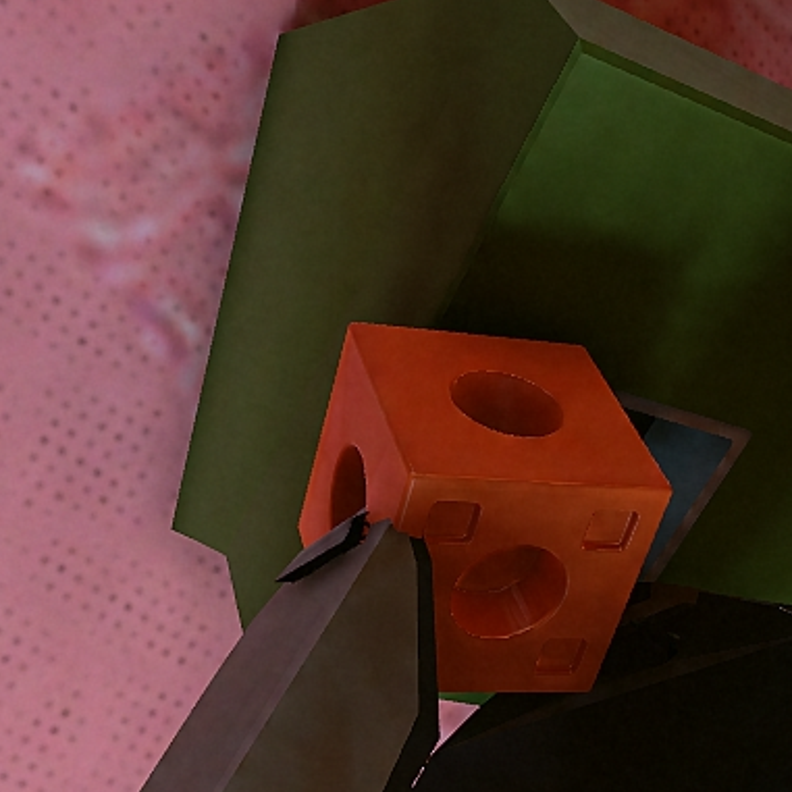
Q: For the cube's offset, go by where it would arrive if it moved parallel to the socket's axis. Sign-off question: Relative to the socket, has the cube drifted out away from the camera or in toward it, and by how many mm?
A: In toward the camera, 15.8 mm
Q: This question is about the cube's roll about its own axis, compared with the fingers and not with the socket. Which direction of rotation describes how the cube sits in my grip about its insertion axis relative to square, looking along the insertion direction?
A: Counterclockwise
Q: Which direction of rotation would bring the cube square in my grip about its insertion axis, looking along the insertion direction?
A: Clockwise
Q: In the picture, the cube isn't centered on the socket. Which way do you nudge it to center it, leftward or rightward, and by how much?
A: Rightward, 6.5 mm
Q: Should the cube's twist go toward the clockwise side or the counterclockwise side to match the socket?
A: clockwise
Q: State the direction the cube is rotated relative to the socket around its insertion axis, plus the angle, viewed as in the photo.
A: counterclockwise, 11°
